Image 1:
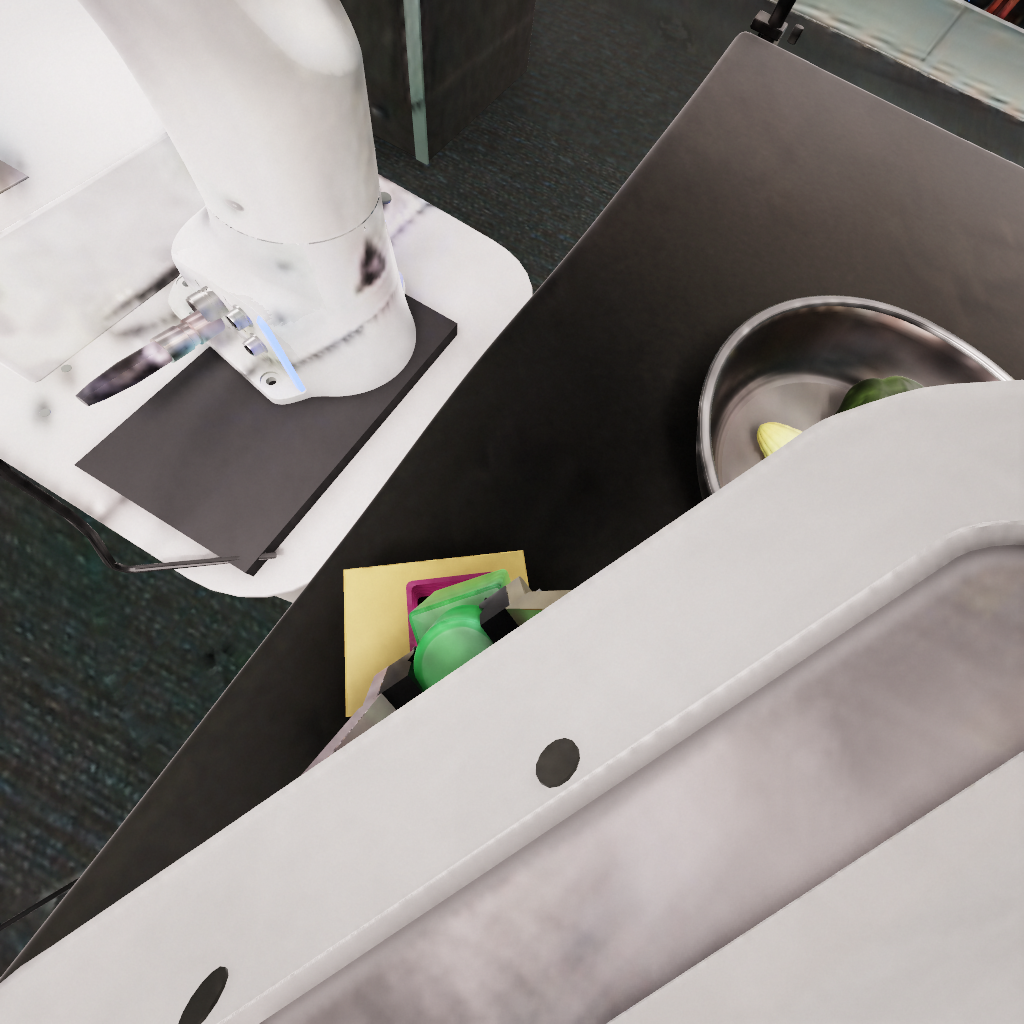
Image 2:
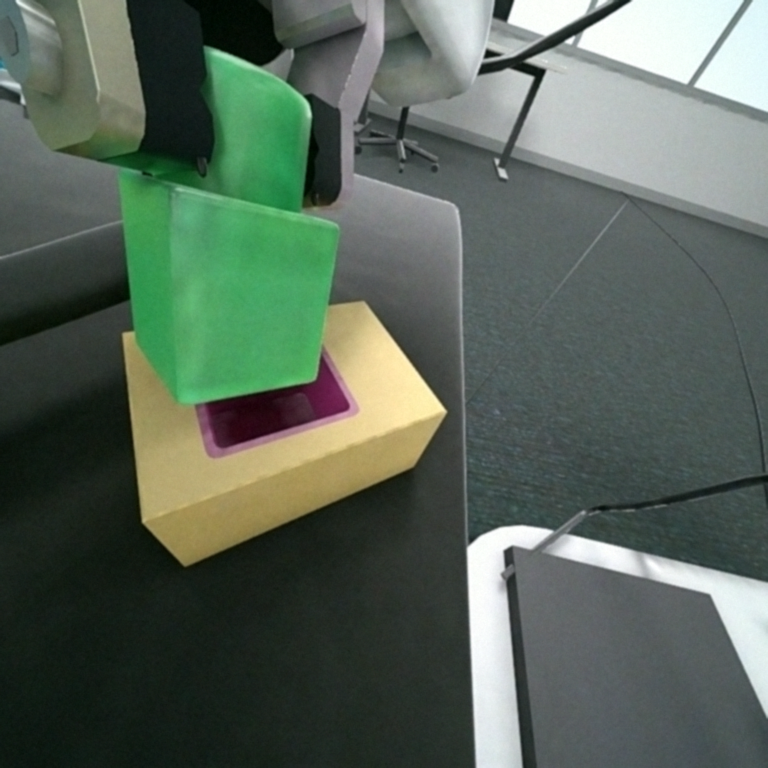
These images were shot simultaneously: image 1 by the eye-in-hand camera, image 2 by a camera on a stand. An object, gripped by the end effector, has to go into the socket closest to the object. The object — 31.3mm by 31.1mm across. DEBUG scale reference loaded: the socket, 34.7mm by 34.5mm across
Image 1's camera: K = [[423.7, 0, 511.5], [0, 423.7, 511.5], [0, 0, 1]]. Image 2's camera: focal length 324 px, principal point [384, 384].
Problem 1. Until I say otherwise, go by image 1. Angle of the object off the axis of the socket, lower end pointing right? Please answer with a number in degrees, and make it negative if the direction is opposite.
9.2
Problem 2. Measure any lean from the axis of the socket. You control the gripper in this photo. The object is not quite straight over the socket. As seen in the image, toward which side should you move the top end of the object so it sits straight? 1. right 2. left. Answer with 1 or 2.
1
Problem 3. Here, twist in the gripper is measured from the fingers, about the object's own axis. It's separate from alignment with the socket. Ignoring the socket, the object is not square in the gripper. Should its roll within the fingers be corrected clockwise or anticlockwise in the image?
Anticlockwise
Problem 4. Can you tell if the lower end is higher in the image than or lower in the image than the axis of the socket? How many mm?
1 mm higher
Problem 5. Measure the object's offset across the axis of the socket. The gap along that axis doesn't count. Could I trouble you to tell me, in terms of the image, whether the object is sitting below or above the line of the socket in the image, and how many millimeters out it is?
Above, 1 mm
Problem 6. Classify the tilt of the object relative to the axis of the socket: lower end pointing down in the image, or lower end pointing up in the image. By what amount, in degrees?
19.4° up
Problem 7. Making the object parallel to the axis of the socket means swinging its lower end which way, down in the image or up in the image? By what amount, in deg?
19.4° down
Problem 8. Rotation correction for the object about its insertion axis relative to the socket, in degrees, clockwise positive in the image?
+11.3
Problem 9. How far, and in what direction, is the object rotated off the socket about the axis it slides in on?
11.3 degrees counterclockwise
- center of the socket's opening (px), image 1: [456, 622]
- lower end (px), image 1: [481, 617]
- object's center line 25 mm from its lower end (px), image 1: [473, 635]
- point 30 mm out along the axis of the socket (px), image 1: [457, 614]
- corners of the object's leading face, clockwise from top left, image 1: [431, 591], [506, 567], [531, 642], [456, 667]
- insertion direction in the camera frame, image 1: [-0.13, 0.34, 0.93]
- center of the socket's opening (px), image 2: [270, 378]
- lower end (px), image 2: [229, 363]
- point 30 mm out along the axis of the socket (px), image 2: [265, 284]
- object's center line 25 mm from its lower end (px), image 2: [232, 256]
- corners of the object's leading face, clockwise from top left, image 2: [133, 343], [259, 335], [319, 382], [178, 410]
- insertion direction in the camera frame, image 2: [-0.22, 0.65, 0.73]
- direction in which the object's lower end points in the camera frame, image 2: [-0.23, 0.87, 0.43]
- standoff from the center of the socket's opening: 9 mm
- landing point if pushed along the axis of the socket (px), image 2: [233, 387]
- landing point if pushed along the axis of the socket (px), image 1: [480, 619]
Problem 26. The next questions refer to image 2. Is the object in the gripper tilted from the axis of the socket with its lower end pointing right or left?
left
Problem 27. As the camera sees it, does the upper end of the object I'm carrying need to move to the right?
No
